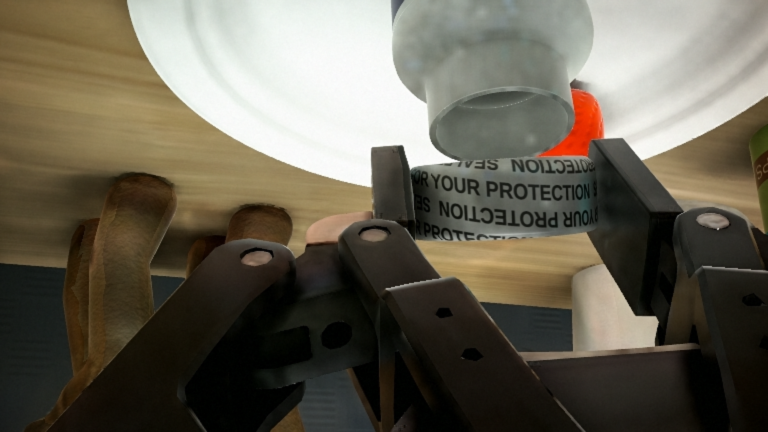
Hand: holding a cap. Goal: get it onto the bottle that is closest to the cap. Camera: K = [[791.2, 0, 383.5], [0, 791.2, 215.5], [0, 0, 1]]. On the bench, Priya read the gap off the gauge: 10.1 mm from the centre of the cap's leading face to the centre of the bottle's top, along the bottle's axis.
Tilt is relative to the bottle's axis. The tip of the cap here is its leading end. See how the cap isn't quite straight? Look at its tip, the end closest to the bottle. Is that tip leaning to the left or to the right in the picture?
Right

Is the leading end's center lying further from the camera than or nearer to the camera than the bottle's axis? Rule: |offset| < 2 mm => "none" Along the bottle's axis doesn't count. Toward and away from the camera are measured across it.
Nearer

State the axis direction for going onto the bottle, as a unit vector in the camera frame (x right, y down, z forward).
[-0.04, -0.90, 0.44]

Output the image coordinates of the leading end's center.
(498, 162)

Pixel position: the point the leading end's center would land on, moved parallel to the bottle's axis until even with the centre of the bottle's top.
(493, 121)

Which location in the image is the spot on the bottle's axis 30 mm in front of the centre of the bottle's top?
(516, 254)

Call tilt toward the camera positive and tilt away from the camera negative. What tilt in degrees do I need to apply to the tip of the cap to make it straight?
-27°

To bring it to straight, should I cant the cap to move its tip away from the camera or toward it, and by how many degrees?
Tip away from the camera, 27°

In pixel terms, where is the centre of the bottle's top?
(501, 129)

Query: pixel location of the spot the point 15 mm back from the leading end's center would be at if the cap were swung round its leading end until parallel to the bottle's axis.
(505, 226)
